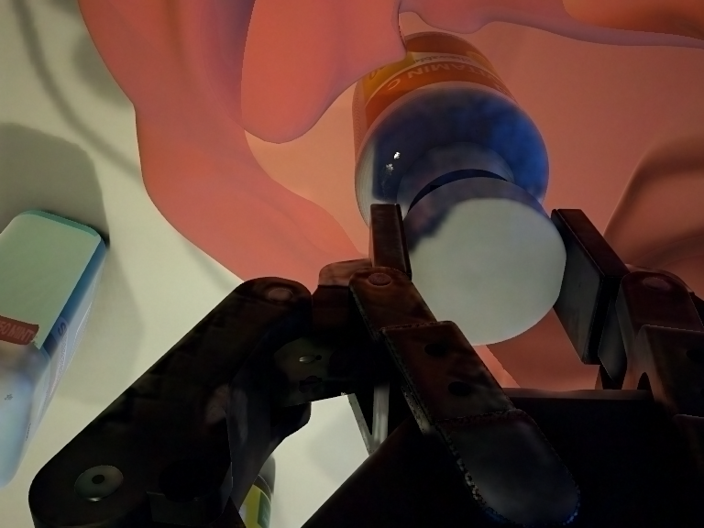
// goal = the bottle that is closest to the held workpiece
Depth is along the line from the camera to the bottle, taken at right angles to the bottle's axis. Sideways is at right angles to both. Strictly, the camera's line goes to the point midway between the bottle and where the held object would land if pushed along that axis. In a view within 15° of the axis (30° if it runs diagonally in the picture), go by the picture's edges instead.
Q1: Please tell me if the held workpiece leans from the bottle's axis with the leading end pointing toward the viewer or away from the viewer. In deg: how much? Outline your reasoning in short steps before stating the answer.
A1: If it were straight, the held workpiece would be seen about 33° from end-on
It's seen about 29° from end-on
Its tail end leans 33 - 29 = 4° toward the viewer, so its leading end points away from the viewer
=> away, 4 deg

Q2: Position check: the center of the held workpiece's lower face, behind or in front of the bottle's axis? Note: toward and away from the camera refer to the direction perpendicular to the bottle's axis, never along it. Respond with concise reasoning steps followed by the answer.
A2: Leading end at (473, 252), bottle at (465, 224)
Gap along the axis ≈ 11.0 mm
Pushed straight on, it lands at (465, 230)
Its miss has a component of 6.3 px away from the viewer
Scale that way ≈ 3.3 px/mm
Offset = 6.3 / 3.3 = 1.9 mm
=> behind
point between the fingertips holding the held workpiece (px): (470, 241)
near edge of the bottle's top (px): (447, 172)
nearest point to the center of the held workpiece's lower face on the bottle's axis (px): (472, 245)
